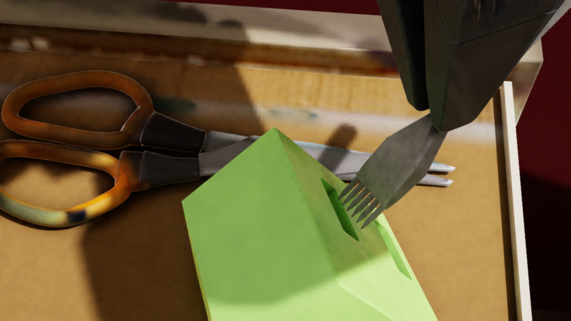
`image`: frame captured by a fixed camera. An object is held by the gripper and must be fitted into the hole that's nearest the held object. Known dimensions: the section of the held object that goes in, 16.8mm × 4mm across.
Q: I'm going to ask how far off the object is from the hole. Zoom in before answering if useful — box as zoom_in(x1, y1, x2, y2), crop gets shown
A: zoom_in(300, 120, 480, 300)
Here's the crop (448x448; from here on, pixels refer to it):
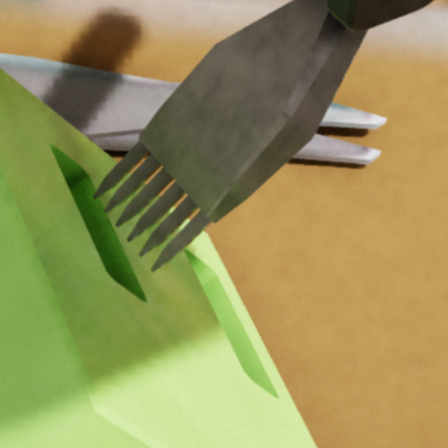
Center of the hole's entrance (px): (97, 221)
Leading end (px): (121, 233)
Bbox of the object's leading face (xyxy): [90, 194, 155, 275]
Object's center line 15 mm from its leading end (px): (222, 131)
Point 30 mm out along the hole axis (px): (325, 49)
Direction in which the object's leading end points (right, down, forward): [-0.69, 0.72, 0.12]
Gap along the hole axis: 1.5 mm
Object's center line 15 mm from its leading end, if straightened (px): (235, 149)
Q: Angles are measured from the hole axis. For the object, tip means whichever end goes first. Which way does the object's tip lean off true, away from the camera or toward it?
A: Toward
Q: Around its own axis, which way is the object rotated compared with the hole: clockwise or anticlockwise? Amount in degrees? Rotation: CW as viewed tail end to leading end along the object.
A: 6° clockwise
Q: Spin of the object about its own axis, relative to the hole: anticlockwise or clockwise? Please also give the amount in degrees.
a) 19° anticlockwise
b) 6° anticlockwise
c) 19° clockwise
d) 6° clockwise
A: d
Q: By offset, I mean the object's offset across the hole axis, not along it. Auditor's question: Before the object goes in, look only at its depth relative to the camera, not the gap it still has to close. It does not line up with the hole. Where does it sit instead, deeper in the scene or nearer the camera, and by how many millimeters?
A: Nearer the camera, 0.8 mm
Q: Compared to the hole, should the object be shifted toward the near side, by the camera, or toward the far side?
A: Toward the far side, 0.8 mm.
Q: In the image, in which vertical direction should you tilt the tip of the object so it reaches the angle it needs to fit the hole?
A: Up
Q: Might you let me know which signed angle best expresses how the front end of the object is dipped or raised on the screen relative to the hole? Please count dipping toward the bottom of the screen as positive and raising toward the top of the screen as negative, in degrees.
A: +9°
